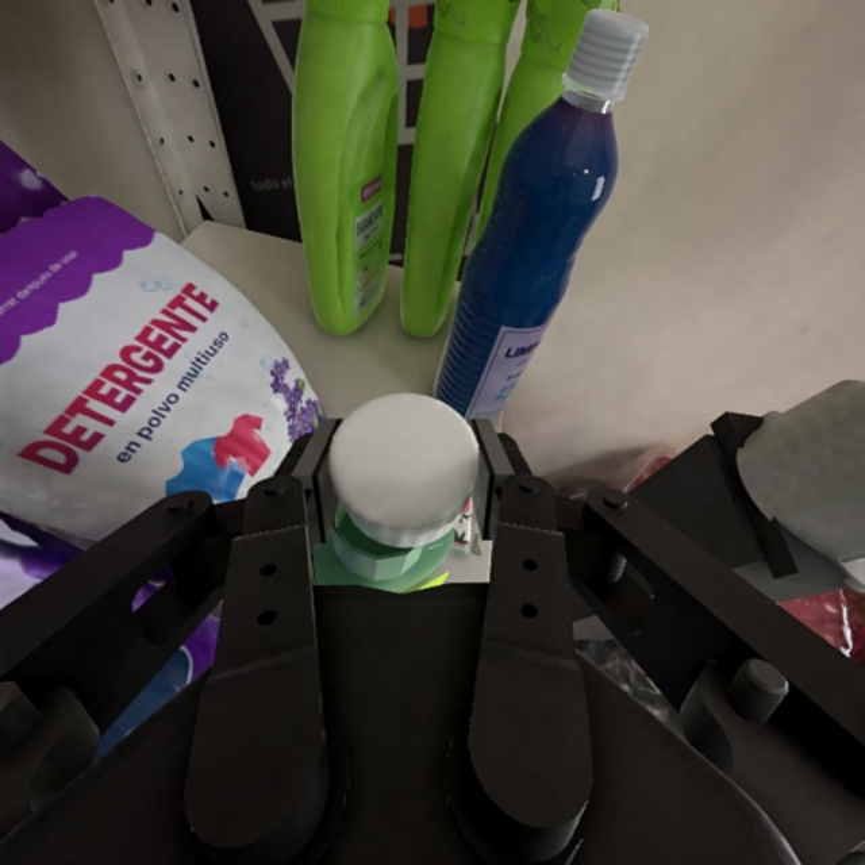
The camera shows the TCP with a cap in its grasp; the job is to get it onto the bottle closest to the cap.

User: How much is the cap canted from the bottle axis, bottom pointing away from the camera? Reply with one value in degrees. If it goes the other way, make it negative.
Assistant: 11
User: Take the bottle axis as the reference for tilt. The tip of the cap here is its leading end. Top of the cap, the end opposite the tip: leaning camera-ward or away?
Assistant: Camera-ward
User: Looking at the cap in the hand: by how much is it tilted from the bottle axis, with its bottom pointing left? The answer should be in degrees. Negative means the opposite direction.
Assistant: -4
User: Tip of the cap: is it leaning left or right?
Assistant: Right.
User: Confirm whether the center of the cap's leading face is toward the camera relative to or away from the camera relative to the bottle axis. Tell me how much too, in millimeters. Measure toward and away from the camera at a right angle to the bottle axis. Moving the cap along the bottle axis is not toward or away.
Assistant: 5.6 mm away
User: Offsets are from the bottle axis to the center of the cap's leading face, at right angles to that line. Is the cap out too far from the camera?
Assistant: Yes
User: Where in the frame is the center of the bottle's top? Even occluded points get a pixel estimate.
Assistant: (383, 506)
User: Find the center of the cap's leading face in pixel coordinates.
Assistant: (406, 487)
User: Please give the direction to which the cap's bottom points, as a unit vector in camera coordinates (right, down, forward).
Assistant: [-0.06, 0.40, 0.92]
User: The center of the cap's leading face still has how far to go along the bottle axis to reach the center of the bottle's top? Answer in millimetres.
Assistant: 6.2 mm
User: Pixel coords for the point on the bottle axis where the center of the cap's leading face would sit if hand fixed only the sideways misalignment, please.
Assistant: (383, 499)
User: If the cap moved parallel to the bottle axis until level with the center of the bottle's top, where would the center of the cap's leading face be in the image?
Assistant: (404, 494)
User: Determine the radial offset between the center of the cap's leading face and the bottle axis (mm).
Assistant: 9.0
